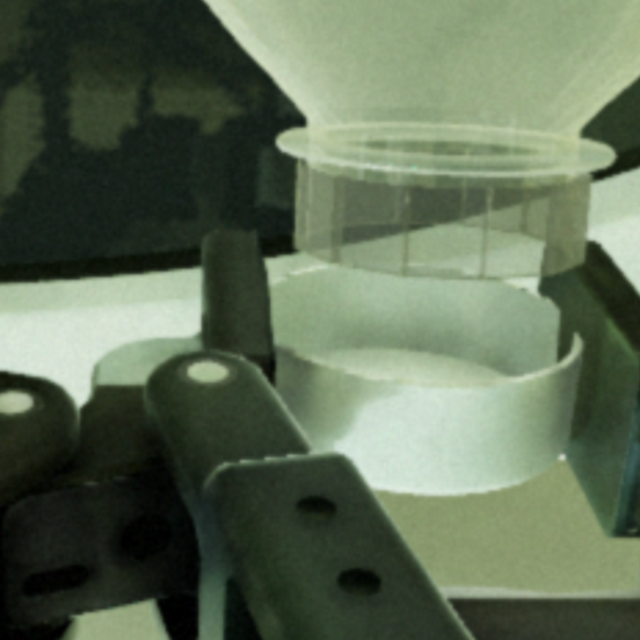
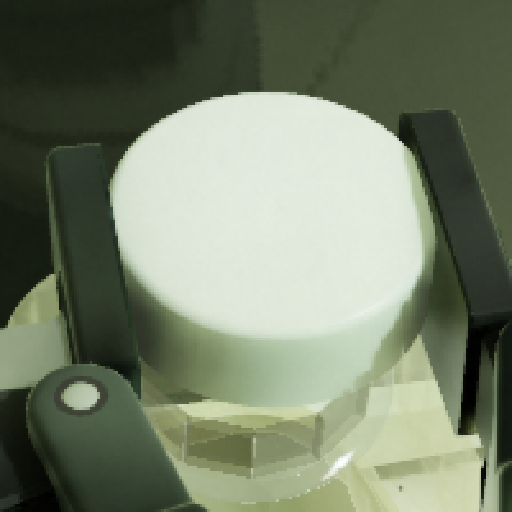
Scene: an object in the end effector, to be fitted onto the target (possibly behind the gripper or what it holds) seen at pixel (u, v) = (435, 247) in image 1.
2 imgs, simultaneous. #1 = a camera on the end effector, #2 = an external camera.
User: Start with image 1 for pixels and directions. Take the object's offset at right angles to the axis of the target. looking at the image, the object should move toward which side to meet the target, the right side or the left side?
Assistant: the right side

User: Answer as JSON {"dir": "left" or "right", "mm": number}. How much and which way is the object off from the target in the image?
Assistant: {"dir": "left", "mm": 2.1}

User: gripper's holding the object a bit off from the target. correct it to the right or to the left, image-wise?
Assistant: to the right

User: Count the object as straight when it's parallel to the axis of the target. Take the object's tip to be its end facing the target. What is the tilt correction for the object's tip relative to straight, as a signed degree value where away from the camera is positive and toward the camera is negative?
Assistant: +7°

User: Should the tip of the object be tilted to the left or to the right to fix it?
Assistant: The tip should be tilted to the left.
